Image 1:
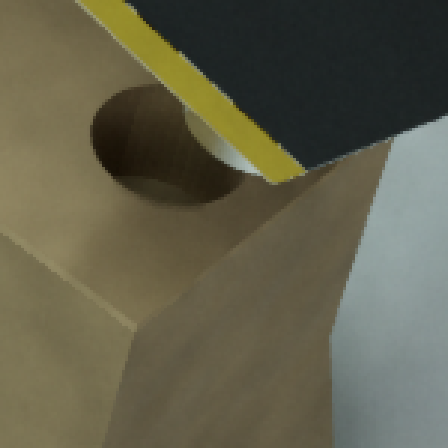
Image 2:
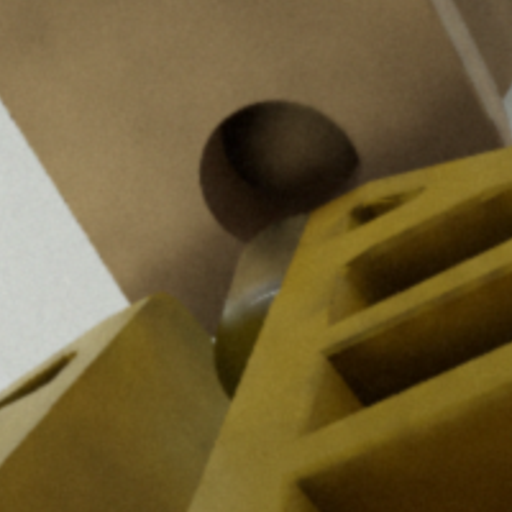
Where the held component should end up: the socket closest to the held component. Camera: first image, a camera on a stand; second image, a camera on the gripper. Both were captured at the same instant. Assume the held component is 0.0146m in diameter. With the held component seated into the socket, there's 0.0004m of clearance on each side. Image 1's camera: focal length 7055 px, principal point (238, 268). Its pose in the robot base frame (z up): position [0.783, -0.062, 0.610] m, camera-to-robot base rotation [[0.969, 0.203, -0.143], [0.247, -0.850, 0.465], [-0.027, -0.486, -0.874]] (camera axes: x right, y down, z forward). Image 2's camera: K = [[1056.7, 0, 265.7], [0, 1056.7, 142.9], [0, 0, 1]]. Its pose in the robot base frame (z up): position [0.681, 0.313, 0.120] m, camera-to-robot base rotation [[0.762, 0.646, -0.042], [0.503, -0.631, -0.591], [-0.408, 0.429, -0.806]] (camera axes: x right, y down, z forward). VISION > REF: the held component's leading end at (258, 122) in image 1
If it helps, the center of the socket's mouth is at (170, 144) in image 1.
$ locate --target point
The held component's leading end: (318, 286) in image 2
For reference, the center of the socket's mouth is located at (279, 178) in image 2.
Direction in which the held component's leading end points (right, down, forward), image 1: [-0.21, 0.67, 0.71]
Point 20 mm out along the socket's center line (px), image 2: (251, 275)
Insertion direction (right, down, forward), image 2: [0.12, -0.34, 0.93]
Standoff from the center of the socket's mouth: 9.0 mm
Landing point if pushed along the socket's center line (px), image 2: (325, 243)
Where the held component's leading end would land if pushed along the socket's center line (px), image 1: (239, 187)
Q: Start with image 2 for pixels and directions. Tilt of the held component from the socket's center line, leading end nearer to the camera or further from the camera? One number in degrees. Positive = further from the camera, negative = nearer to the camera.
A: 0
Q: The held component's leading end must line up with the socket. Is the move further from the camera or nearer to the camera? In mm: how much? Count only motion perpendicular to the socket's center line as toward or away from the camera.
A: Nearer, 5.5 mm
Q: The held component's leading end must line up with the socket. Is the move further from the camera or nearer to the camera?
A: Nearer
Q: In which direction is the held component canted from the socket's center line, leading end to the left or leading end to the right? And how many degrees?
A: 0°
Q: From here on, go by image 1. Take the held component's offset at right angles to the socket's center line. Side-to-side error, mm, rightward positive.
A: 7.2 mm
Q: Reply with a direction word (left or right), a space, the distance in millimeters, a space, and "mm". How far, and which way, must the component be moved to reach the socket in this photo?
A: left 7.2 mm
